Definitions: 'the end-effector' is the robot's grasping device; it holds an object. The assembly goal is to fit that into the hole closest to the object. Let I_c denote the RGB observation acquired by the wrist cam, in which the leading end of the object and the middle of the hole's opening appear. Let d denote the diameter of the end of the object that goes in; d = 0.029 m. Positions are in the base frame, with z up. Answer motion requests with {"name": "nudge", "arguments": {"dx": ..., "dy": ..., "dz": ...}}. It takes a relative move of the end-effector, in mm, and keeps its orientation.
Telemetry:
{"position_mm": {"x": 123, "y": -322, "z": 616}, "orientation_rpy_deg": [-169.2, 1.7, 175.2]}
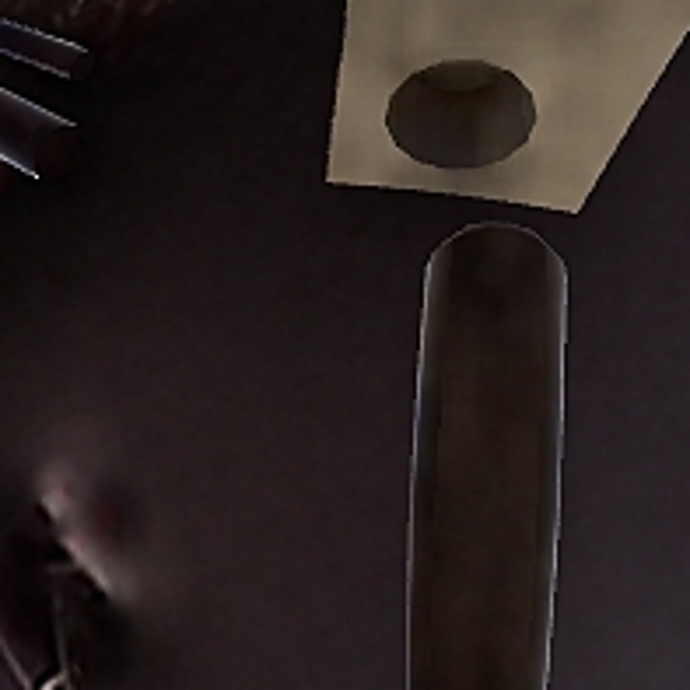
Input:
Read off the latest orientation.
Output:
[-169.2, 1.7, 175.2]
